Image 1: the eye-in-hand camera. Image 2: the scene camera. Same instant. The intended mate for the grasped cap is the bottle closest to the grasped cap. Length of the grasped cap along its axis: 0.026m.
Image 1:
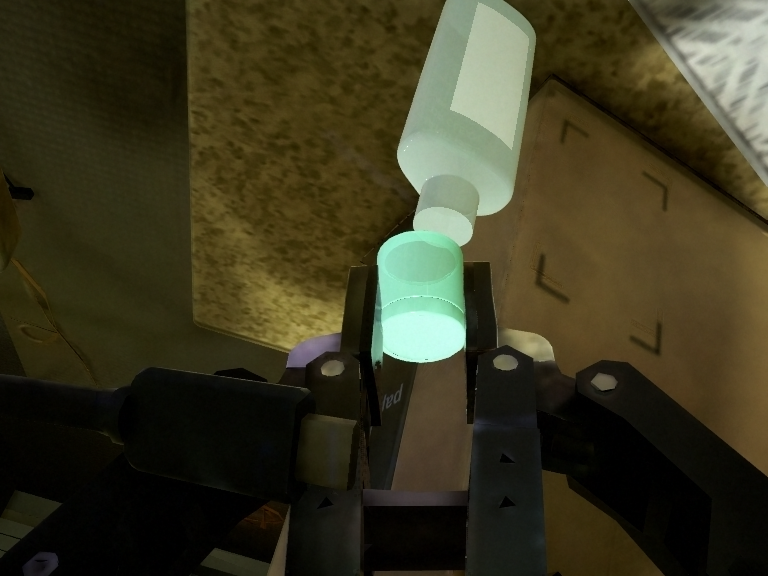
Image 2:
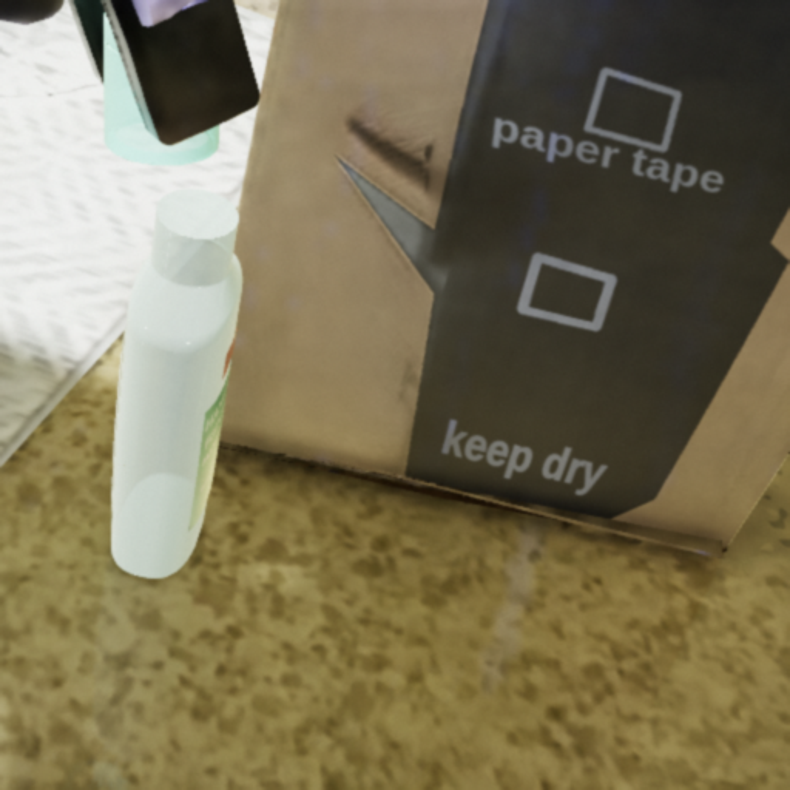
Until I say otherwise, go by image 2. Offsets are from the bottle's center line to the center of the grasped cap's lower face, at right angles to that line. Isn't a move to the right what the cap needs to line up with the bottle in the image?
Yes

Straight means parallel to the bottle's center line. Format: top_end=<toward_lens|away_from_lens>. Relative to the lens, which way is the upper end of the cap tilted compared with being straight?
top_end=away_from_lens

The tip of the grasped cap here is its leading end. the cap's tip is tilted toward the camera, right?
yes

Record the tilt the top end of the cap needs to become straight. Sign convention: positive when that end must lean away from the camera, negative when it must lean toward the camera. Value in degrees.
-10.7°

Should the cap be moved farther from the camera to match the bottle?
Yes

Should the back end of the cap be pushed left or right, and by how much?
Right, 4.5°
